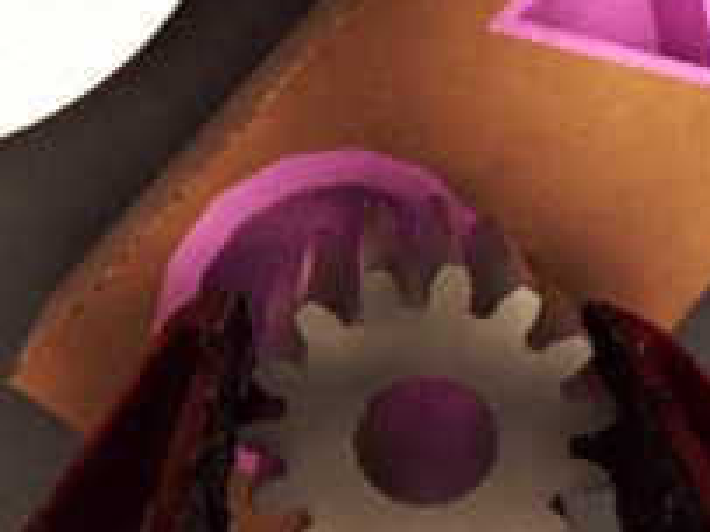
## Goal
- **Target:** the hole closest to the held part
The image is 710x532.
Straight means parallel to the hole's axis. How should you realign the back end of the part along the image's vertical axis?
Tilt it up
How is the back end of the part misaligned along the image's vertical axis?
Tilted down
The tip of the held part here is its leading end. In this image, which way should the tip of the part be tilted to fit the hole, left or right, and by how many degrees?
Left, 14.2 degrees
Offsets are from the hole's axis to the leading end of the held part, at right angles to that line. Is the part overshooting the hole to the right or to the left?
right
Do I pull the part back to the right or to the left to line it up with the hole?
left
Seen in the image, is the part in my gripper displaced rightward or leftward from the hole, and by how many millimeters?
Rightward, 7.8 mm
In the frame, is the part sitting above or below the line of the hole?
Above
